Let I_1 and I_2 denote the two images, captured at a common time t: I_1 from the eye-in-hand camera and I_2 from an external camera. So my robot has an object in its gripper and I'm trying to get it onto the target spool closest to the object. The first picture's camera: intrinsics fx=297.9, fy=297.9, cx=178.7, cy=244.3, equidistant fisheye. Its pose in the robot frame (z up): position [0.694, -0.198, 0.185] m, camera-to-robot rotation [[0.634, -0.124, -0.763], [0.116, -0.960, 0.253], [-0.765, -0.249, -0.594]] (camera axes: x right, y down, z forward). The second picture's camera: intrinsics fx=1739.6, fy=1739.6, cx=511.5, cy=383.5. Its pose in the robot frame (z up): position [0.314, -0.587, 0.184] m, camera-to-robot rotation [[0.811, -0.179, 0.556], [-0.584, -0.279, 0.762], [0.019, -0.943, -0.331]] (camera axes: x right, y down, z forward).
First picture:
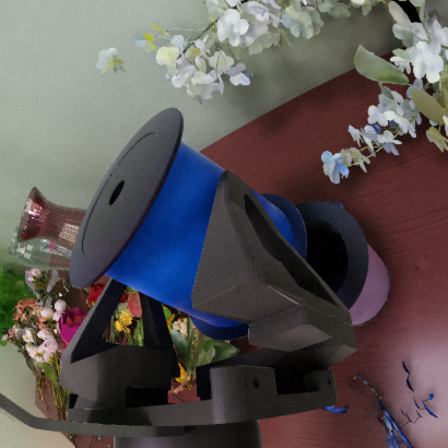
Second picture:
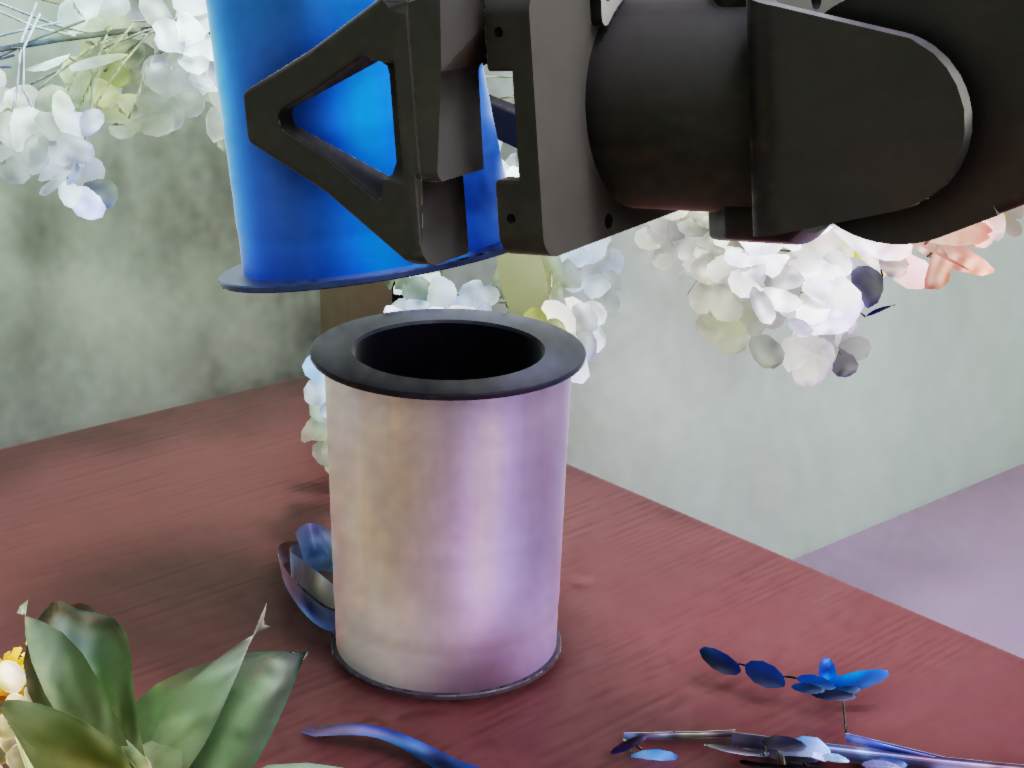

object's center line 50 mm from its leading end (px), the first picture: (175, 226)
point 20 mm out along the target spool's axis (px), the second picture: (448, 287)
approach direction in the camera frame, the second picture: [-0.02, 0.94, 0.33]
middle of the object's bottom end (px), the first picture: (238, 262)
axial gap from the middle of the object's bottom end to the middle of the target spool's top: 34.7 mm
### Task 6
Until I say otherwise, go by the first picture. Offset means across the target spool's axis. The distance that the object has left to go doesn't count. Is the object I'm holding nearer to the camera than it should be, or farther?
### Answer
It's farther than it should be.
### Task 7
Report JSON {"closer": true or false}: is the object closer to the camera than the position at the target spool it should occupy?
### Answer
{"closer": false}
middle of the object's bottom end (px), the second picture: (380, 257)
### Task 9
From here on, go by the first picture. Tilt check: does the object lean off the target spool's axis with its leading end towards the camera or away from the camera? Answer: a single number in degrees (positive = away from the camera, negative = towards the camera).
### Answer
-7.8
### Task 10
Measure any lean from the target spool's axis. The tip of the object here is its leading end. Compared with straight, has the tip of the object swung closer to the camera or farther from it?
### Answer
closer
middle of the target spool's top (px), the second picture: (448, 348)
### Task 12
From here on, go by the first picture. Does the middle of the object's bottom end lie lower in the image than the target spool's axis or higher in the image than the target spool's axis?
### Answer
lower
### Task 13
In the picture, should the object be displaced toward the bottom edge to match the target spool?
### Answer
No
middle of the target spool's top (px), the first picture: (304, 263)
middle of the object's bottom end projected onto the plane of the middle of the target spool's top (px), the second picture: (381, 367)
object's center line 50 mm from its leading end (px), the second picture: (352, 89)
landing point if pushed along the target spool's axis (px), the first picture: (269, 273)
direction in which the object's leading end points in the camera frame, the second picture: [0.15, 0.96, 0.22]
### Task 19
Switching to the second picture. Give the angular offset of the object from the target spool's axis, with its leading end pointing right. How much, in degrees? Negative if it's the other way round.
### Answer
+9.2
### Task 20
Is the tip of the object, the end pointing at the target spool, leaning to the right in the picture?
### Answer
Yes
